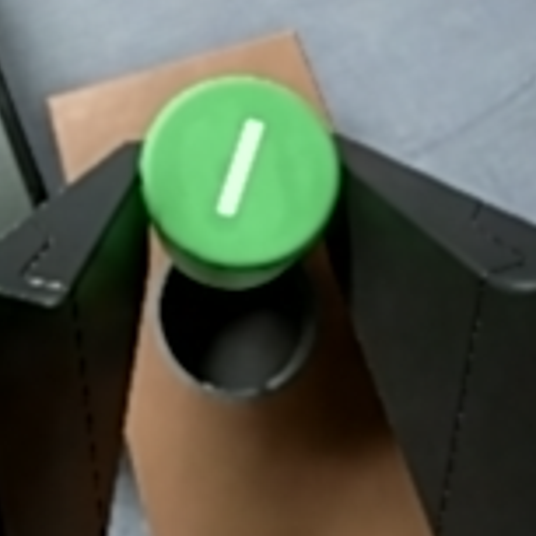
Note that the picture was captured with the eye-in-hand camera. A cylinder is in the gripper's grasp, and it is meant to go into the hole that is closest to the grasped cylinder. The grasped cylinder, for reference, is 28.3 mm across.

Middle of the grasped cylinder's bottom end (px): [230, 209]
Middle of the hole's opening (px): [237, 308]
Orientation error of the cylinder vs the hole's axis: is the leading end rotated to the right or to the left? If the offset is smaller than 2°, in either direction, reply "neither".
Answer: neither
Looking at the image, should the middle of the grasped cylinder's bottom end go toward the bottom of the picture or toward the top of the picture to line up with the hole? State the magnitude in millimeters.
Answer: Down, 16.5 mm
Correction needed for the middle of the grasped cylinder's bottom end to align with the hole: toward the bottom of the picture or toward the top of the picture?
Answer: Down
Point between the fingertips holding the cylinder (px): [222, 167]
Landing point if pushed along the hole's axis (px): [228, 219]
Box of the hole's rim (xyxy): [158, 229, 316, 394]
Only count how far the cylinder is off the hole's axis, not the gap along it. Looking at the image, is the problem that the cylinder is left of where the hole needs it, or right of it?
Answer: It's left of it.
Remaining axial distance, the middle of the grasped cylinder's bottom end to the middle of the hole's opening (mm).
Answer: Hard to tell when looking along the axis: roughly 5 to 18 mm. A side view would settle it.
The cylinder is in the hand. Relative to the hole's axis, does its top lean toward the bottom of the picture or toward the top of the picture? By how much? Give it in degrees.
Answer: Down, 1°
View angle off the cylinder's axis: 12°
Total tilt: 1°
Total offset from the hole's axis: 16.6 mm
